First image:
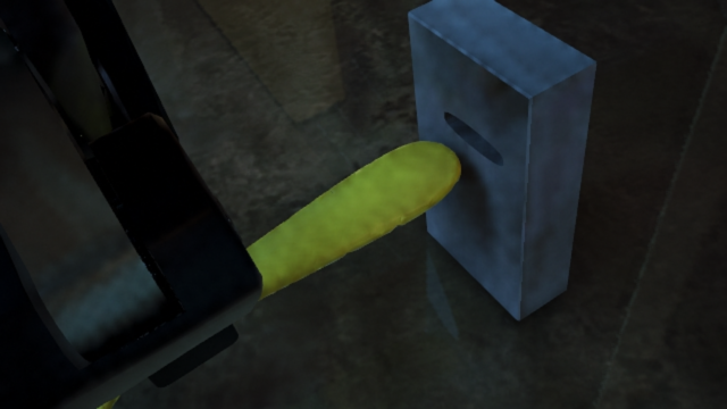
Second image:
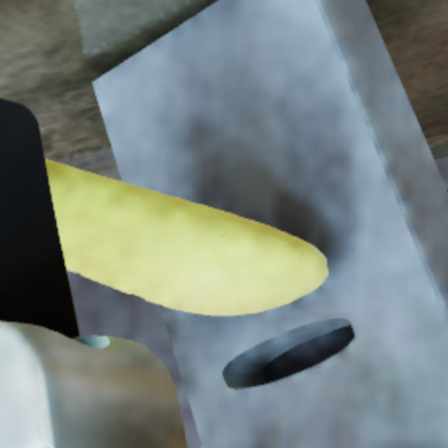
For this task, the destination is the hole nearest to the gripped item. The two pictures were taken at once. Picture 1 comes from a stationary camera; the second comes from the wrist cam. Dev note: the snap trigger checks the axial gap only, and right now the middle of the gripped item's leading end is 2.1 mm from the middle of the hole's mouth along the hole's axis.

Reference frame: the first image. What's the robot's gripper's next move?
Tilt the gripped item's rear end 3.8° toward the top of the picture and 6.3° nearer to the camera, pivoting on its leading end. Move the gripped item 9.2 mm nearer to the camera. Then push it straight in.
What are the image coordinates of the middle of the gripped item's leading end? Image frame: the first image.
(452, 151)
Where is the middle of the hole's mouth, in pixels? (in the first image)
(472, 138)
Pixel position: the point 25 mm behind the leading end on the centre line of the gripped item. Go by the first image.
(372, 203)
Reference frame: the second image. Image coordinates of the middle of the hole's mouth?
(285, 354)
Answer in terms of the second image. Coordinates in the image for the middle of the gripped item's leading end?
(293, 294)
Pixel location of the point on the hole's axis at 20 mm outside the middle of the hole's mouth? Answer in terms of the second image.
(208, 353)
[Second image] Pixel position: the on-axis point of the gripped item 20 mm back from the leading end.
(213, 268)
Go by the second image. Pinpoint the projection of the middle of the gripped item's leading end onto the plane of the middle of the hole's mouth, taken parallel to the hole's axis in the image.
(301, 294)
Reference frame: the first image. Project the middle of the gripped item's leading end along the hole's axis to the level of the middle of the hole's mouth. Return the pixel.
(459, 148)
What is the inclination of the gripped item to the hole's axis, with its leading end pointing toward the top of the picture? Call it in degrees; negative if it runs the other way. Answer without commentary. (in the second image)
-7.2
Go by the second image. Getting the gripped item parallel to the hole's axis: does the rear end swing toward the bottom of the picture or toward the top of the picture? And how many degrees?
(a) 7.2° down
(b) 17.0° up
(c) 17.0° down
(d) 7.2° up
a
